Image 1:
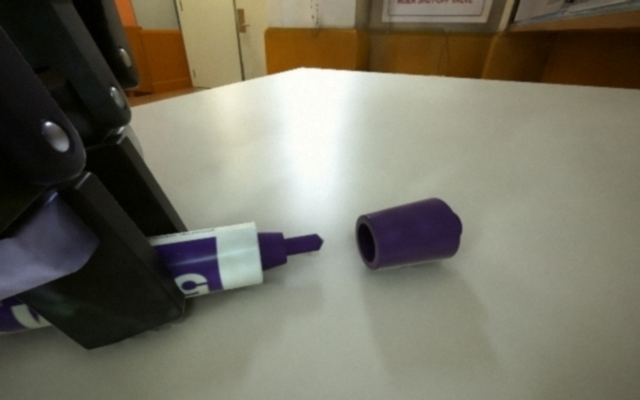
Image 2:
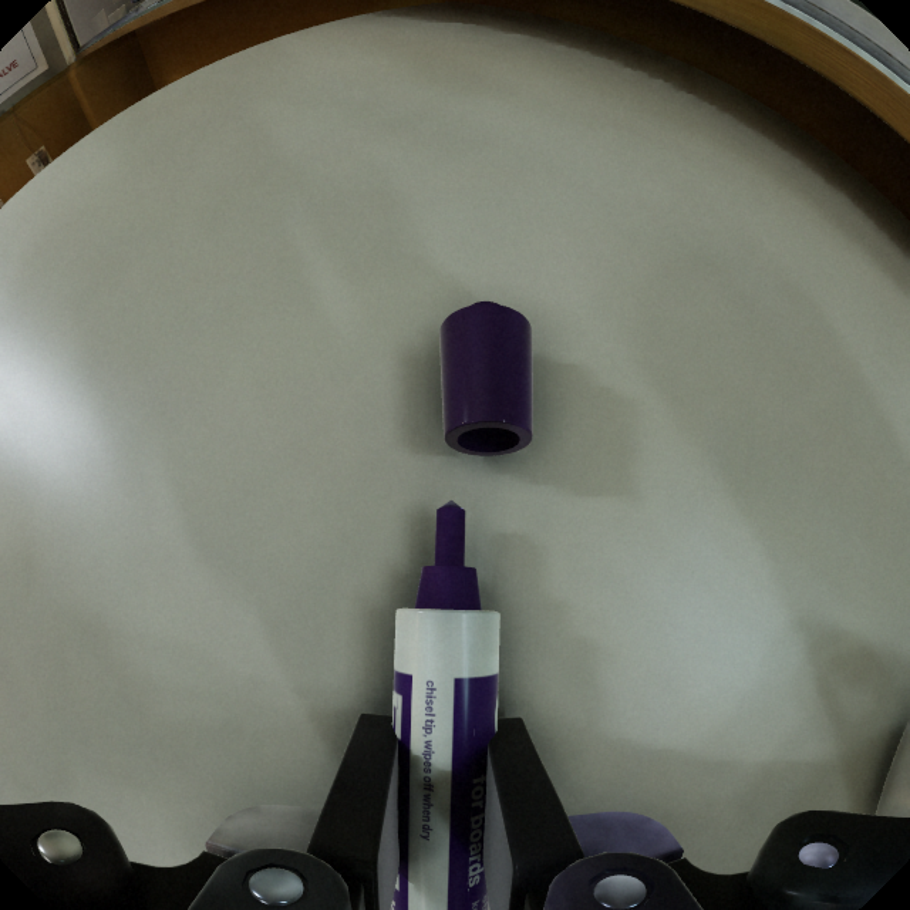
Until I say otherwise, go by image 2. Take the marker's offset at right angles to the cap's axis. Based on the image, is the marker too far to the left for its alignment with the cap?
Yes

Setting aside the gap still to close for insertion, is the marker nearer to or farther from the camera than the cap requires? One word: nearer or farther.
farther

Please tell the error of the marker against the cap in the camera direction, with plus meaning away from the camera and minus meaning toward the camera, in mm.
+1.5 mm
